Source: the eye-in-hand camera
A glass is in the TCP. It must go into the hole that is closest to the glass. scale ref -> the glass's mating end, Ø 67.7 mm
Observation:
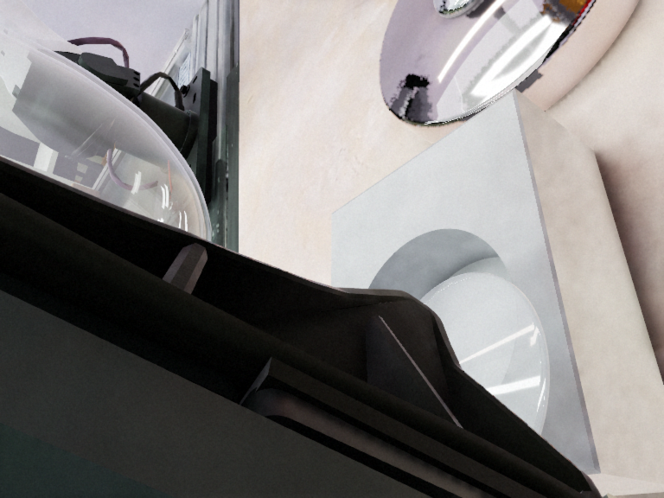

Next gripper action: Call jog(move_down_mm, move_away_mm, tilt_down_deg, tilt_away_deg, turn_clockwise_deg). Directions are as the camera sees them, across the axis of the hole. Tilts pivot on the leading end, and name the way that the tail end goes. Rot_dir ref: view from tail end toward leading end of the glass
jog(-15.6, 26.7, 4, -11, 0)
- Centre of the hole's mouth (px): (422, 330)
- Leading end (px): (447, 394)
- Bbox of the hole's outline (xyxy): [352, 228, 516, 444]
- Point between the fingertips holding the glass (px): (360, 318)
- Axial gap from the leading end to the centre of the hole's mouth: 12 mm
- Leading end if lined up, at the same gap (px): (396, 321)
